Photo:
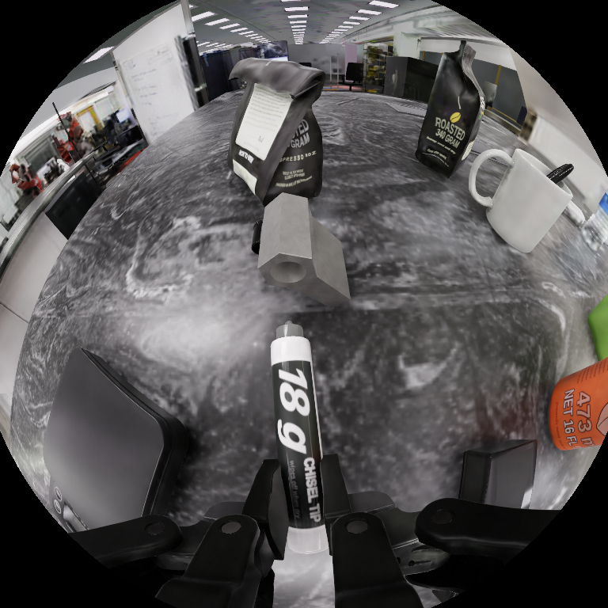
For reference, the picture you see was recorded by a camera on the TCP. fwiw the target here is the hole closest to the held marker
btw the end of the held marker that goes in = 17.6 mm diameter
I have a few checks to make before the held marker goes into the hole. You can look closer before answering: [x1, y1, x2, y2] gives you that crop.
[90, 190, 350, 450]
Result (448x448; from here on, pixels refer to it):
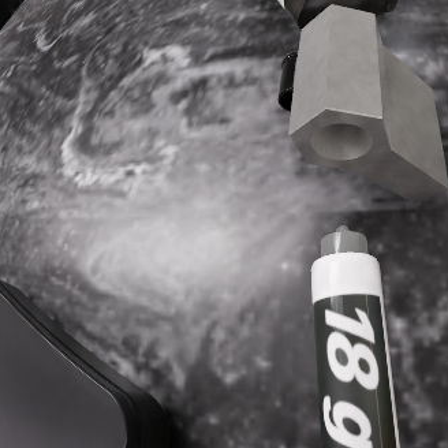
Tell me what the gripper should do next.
Tilt the held marker's tail end 3 degrees left and 2 degrees to the far side, pivoting on its leading end. Move the held marker 2 mm to the near side. Then guide it straight in.
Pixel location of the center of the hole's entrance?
(341, 143)
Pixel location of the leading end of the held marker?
(342, 226)
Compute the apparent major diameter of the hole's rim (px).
61 px
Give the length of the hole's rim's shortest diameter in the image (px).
37 px
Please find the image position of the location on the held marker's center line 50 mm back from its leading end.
(358, 417)
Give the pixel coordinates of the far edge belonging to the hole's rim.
(341, 160)
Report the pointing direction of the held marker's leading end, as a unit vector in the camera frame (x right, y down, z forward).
[-0.10, -0.86, 0.51]
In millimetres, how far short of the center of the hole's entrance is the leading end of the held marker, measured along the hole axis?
27 mm
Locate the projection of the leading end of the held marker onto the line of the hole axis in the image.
(341, 223)
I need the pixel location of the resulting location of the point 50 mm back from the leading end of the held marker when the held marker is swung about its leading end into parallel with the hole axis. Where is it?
(345, 417)
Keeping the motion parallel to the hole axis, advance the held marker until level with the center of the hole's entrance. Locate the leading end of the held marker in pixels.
(342, 146)
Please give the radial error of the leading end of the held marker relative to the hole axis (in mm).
2 mm
